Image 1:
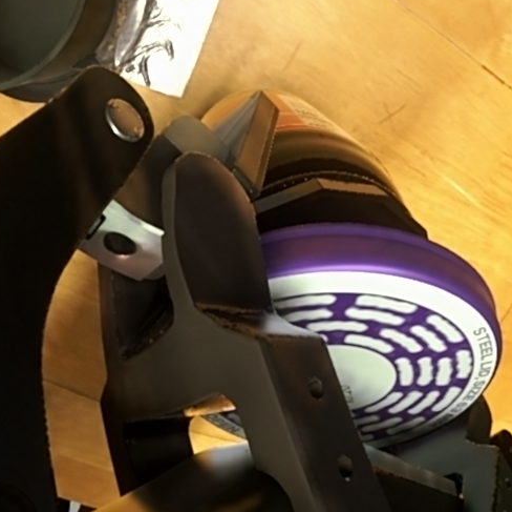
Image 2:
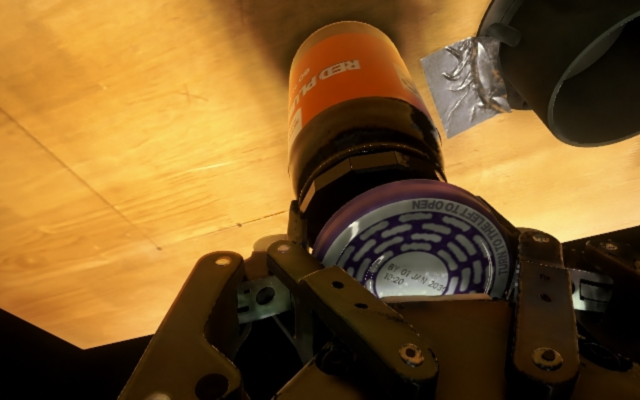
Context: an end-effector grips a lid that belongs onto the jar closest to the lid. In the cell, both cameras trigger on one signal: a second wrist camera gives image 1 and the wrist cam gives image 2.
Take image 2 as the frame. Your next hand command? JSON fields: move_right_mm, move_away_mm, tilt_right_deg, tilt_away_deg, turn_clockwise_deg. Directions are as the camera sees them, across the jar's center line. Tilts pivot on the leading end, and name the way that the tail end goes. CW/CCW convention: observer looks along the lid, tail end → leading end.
{"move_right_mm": -6.4, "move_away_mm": 0.0, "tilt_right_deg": -5, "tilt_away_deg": 19, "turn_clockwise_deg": 0}
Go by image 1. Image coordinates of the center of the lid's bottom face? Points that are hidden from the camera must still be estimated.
x=332, y=351
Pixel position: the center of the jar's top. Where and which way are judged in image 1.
x=327, y=301
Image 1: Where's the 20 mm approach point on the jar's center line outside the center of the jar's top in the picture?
x=352, y=351
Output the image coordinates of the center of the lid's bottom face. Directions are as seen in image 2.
x=406, y=268
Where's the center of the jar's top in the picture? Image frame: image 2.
x=377, y=223
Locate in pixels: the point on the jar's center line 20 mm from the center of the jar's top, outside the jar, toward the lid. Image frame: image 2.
x=386, y=265
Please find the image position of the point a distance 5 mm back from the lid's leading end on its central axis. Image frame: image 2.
x=409, y=277
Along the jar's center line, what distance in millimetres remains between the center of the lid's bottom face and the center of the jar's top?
23 mm
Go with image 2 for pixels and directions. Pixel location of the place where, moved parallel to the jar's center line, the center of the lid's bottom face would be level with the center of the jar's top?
x=393, y=219
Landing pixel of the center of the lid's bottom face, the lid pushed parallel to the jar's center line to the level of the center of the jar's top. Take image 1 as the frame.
x=306, y=292
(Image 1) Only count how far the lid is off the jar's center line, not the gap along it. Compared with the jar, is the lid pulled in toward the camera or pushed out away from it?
Pulled in
